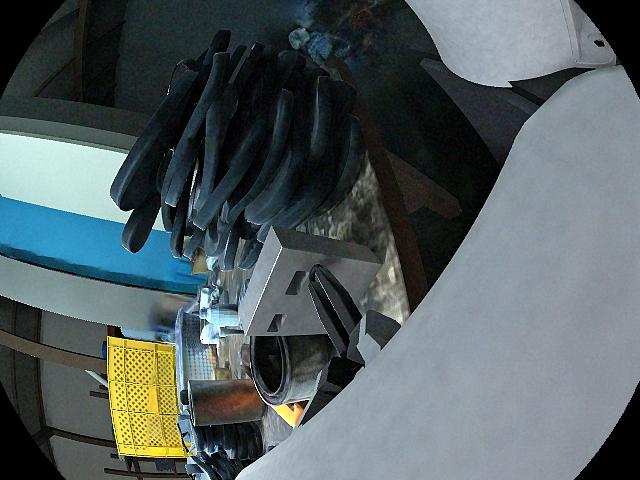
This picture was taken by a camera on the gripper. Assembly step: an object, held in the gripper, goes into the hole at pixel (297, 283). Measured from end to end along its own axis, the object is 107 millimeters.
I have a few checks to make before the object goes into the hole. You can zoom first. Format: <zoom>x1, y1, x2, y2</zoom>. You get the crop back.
<zoom>230, 220, 390, 380</zoom>
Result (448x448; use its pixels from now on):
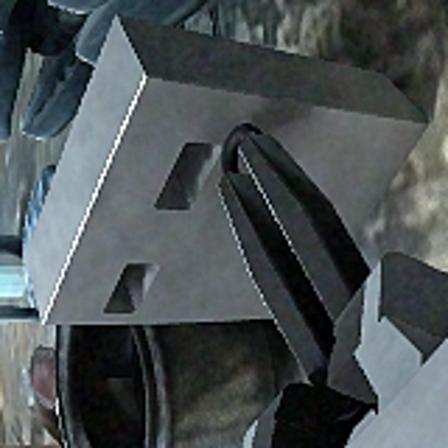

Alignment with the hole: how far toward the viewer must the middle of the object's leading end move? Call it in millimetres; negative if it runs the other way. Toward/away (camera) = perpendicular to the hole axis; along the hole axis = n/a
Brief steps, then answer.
Leading end at [231, 135], hole at [187, 177]
Gap along the axis ≈ 1.5 mm
Pushed straight in, it lands at [228, 131]
Its miss has a component of 21.0 px toward the viewer
Scale that way ≈ 2.94 px/mm
Offset = 21.0 / 2.94 = 7.1 mm
=> -7.1

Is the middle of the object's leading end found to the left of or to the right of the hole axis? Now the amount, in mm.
Right, 13.6 mm

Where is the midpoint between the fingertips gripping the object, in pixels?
[357, 358]

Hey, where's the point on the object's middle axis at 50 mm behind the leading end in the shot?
[325, 301]

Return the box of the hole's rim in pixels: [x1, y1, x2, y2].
[152, 140, 224, 211]

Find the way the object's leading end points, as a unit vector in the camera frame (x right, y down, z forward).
[-0.36, -0.51, 0.78]

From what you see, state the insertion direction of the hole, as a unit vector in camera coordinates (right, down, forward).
[-0.40, -0.53, 0.75]

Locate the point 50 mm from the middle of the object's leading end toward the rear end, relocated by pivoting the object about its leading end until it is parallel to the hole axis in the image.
[335, 303]
